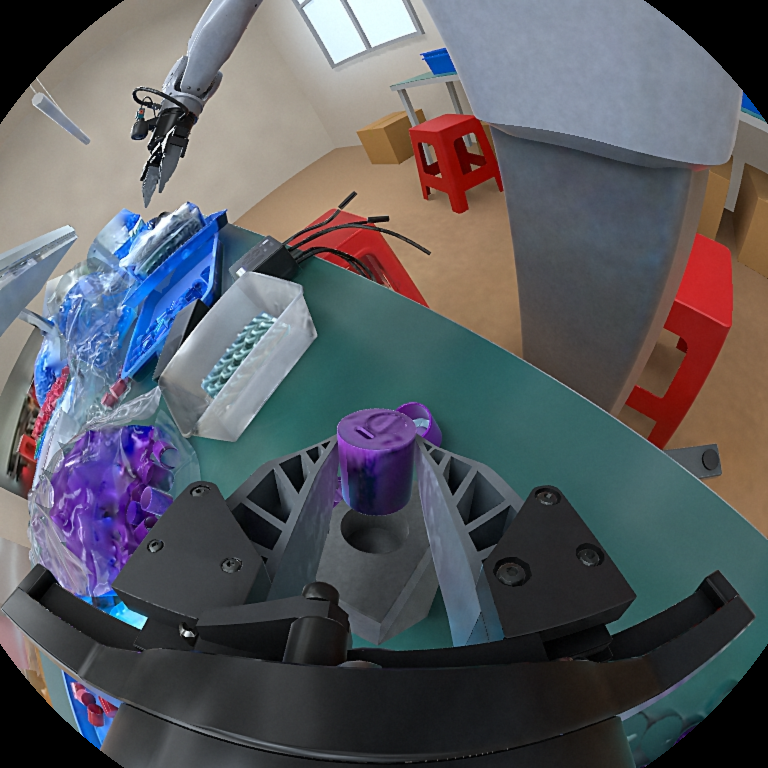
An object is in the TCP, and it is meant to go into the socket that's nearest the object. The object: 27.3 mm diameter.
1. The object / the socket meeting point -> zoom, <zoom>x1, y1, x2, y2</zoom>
<zoom>250, 380, 470, 600</zoom>
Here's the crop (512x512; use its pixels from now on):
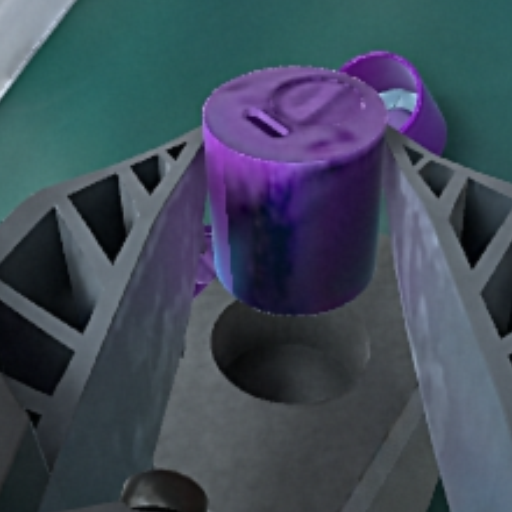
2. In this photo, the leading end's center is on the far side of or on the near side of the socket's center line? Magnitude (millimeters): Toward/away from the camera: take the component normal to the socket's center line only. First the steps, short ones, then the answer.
Leading end at (296,259), socket at (290,341)
Gap along the axis ≈ 19.0 mm
Pushed straight in, it lands at (291,331)
Its miss has a component of 9.5 px to the far side
Scale that way ≈ 3.98 px/mm
Offset = 9.5 / 3.98 = 2.4 mm
=> Far side, 2.4 mm
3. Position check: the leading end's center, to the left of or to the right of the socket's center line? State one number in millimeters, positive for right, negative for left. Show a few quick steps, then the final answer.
Leading end at (296,259), socket at (290,341)
Gap along the axis ≈ 19.0 mm
Pushed straight in, it lands at (291,331)
Its miss has a component of 0.3 px right
Scale that way ≈ 5.44 px/mm
Offset = 0.3 / 5.44 = 0.1 mm
=> 0.1
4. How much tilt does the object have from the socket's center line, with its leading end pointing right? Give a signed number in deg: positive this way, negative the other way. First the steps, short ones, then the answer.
Leading end at (296,259)
30 mm back along its center line: (294,109)
If it were straight, that would be at (305,110)
The difference has a component of 10.7 px left
At about 6.78 px/mm, that's 10.7 / 6.78 = 1.6 mm
Its rear end leans asin(1.6 / 30) = 3° that way, so its leading end points right
=> 3
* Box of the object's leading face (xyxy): [215, 209, 376, 317]
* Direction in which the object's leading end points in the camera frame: [-0.01, 0.91, 0.40]
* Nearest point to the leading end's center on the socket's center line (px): (295,268)
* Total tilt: 3°
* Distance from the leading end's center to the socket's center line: 2.4 mm
